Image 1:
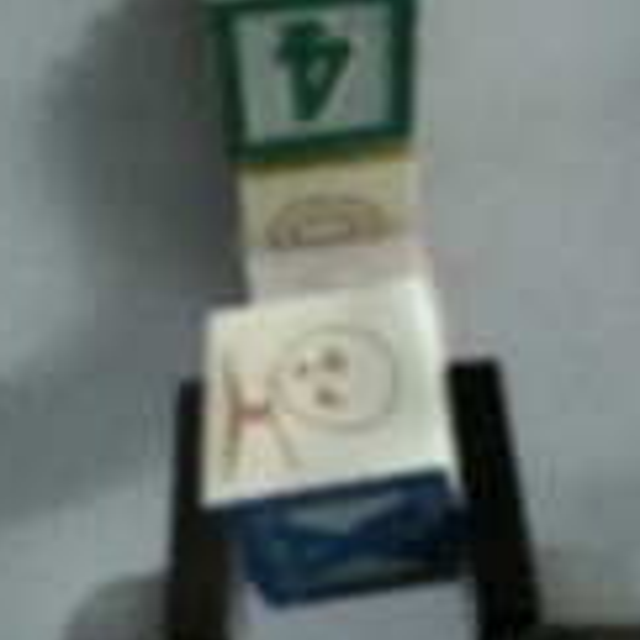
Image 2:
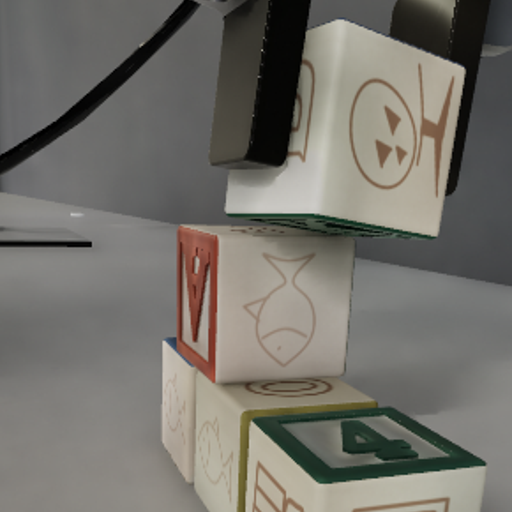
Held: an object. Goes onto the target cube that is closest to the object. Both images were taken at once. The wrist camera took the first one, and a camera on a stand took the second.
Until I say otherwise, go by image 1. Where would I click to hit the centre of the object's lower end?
[336, 354]
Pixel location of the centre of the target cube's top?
[328, 205]
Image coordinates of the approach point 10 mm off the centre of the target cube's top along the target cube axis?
[338, 245]
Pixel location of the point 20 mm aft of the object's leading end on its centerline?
[343, 475]
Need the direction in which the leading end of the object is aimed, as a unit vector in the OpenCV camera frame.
[-0.06, -0.73, 0.68]
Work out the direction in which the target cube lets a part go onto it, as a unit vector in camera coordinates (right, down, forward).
[-0.17, -0.66, 0.73]
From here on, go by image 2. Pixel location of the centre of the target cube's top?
[297, 393]
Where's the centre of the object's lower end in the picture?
[327, 228]
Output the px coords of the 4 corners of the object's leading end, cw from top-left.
[221, 216], [313, 217], [440, 241], [337, 236]
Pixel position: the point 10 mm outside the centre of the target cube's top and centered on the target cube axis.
[300, 345]
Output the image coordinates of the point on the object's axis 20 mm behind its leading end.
[343, 117]
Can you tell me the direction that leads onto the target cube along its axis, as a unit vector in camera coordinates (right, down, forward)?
[-0.04, 0.95, 0.31]
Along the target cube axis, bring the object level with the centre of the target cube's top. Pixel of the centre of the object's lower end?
[315, 392]
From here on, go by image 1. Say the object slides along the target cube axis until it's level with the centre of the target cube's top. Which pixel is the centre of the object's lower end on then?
[303, 209]
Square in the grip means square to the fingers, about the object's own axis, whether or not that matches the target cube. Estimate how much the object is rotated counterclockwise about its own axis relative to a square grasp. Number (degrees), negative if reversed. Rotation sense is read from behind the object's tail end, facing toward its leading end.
+10.7
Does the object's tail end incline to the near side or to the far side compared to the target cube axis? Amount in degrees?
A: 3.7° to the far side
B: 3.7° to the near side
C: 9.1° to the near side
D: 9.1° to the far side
A
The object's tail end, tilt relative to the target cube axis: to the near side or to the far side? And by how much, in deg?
3.7° to the far side
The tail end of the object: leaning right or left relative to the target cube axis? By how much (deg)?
7.5° left
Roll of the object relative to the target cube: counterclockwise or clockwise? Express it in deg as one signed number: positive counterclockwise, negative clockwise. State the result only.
+11.7
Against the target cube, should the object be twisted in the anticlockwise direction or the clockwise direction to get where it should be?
clockwise
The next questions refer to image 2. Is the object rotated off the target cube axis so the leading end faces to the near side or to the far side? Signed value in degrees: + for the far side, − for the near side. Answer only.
-7.3
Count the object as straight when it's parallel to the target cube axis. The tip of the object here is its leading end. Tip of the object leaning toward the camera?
Yes
